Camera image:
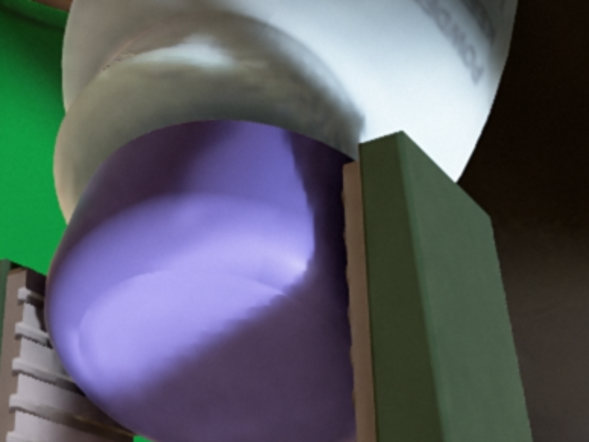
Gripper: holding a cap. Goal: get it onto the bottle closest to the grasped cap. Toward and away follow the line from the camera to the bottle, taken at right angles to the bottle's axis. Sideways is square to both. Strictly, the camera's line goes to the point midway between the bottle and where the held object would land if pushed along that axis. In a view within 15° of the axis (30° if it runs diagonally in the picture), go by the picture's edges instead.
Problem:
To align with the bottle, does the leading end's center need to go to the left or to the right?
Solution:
left

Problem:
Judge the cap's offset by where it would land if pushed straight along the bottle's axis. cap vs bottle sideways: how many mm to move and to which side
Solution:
10 mm, left

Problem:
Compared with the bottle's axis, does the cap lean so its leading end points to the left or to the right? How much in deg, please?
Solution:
left, 9°

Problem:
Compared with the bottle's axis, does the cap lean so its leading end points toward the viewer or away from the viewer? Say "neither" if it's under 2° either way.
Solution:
toward

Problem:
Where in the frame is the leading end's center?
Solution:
(249, 260)

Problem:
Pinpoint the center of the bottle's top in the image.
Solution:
(195, 197)

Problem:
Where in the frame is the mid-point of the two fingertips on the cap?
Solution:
(224, 258)

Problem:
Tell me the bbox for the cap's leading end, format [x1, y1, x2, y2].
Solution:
[78, 118, 426, 375]

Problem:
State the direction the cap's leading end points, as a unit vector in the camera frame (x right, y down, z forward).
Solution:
[0.18, -0.70, 0.69]

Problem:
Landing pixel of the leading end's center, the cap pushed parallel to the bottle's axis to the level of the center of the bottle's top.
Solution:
(264, 230)

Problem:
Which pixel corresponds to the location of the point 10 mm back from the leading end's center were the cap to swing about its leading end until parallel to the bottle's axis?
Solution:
(226, 306)
